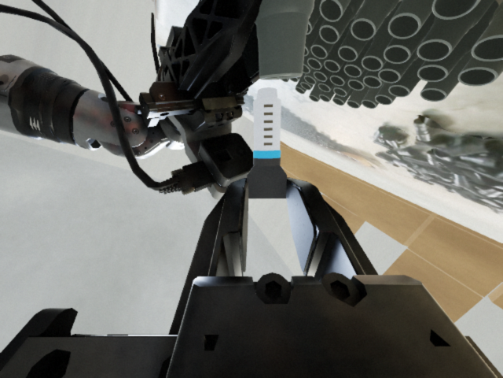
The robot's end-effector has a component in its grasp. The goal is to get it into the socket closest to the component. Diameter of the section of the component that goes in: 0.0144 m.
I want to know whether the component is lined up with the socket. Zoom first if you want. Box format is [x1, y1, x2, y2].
[200, 70, 330, 200]
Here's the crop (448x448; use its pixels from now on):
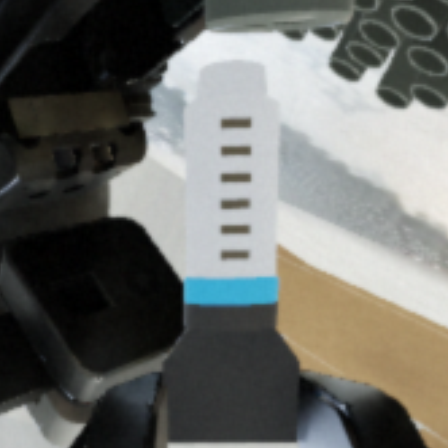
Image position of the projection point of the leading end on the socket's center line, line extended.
[276, 67]
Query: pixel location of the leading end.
[232, 70]
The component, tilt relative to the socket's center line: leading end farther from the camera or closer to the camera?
Farther
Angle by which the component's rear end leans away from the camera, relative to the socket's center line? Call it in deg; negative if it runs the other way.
-14
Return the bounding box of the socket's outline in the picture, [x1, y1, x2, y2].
[214, 18, 342, 32]
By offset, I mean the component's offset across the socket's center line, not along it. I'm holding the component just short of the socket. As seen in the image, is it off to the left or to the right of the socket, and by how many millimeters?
To the left, 6.6 mm
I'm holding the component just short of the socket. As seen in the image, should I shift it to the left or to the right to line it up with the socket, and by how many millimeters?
To the right, 6.6 mm
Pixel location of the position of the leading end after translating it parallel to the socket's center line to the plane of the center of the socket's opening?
[232, 29]
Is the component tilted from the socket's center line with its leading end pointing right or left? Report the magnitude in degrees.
0°
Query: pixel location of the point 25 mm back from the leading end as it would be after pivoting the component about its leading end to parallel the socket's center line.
[233, 240]
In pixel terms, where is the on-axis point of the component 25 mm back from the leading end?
[231, 244]
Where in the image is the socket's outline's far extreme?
[275, 31]
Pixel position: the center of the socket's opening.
[277, 26]
